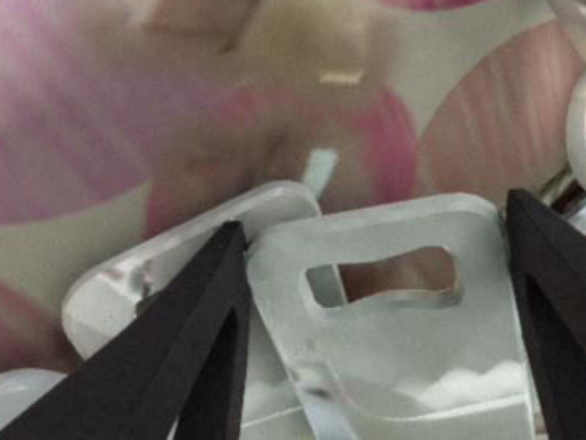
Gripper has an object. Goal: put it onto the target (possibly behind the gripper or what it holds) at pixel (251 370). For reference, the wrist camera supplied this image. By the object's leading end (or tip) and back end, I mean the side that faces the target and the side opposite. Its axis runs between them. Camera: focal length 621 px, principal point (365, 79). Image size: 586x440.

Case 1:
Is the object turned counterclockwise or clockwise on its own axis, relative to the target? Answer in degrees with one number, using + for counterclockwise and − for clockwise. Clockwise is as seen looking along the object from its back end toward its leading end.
+2
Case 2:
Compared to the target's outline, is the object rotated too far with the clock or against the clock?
against
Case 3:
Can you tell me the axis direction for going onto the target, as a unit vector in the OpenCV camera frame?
[-0.48, -0.41, 0.77]
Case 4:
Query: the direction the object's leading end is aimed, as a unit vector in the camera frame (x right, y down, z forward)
[-0.02, -0.51, 0.86]
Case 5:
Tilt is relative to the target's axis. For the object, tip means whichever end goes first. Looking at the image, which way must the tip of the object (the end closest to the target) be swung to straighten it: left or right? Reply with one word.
left
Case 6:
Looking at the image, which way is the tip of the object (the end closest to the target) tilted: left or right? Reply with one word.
right
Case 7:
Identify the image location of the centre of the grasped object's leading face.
(403, 350)
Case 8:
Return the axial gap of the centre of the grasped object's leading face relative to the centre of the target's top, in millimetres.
13.5
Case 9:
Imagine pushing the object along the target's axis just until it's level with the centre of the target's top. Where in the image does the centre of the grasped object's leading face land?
(372, 306)
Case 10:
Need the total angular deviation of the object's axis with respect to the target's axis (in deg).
28
